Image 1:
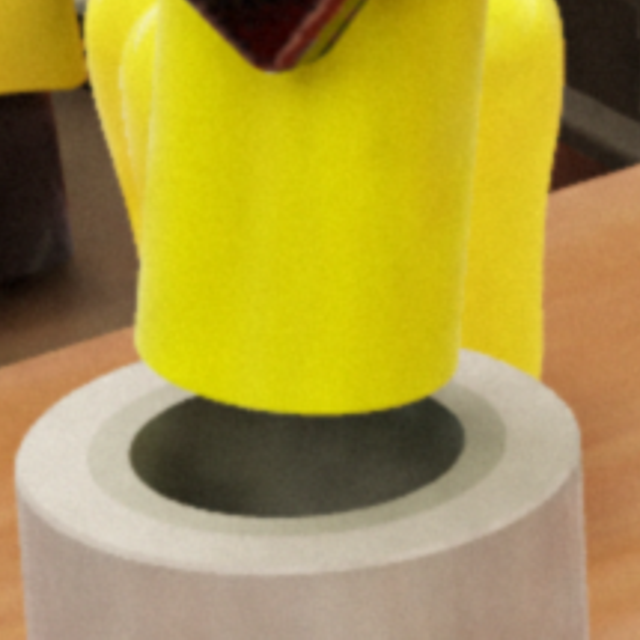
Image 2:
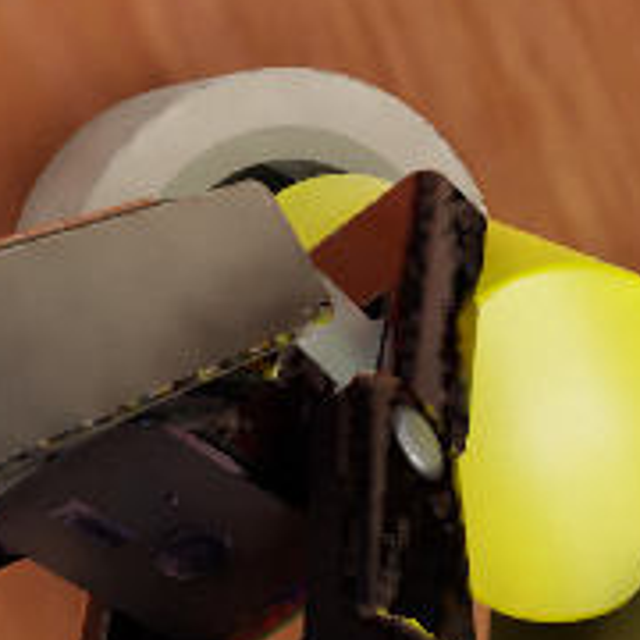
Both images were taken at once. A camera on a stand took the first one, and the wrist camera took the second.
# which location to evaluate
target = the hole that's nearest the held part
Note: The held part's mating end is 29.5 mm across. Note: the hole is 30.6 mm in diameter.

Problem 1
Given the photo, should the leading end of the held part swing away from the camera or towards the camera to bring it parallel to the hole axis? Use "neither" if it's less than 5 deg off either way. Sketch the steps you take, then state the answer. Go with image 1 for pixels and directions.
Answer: If it were straight, the held part would be seen about 66° from end-on
It's seen about 68° from end-on
Its back end leans 68 - 66 = 2° away from the camera, so its leading end points towards the camera
Answer: neither

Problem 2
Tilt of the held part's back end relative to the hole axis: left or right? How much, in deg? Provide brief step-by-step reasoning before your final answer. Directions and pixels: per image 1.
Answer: Leading end at [296, 354]
20 mm back along its center line: [311, 147]
If it were straight, that would be at [284, 150]
The difference has a component of 27.1 px right
At about 11.17 px/mm, that's 27.1 / 11.17 = 2.4 mm
Its back end leans asin(2.4 / 20) = 7° that way, so its leading end points left
Answer: Right, 7 deg

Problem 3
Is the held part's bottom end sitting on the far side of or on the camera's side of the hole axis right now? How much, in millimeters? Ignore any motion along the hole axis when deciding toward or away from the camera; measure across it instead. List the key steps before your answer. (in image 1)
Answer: Image 1: leading end at [296, 354], hole at [296, 445]
Image 2: leading end at [339, 308], hole at [292, 296]
Let g be the gap along the axis, d the offset away from image 1's camera, and s the offset to the right in image 1
s ≈ 0.4 mm
In image 1 it looks 8.3 mm out along the axis: 0.91 g + 0.42 d = 8.3
In image 2 it looks 5.3 mm out along the axis: 0.3 g + 0.96 d = 5.3
Solving: g = 7.7 mm, d = 3.1 mm
Answer: Far side, 3.1 mm
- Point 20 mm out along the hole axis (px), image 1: [284, 242]
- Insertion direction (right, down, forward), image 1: [0.06, 0.93, 0.38]
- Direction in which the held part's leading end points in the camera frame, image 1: [-0.06, 0.94, 0.34]
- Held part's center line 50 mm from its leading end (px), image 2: [529, 416]
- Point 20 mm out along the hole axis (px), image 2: [349, 306]
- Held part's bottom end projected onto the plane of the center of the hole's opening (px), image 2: [318, 305]
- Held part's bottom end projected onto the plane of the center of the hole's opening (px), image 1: [300, 430]

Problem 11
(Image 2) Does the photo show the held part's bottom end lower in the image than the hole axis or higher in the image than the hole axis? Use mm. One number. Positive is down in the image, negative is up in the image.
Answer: 0.4
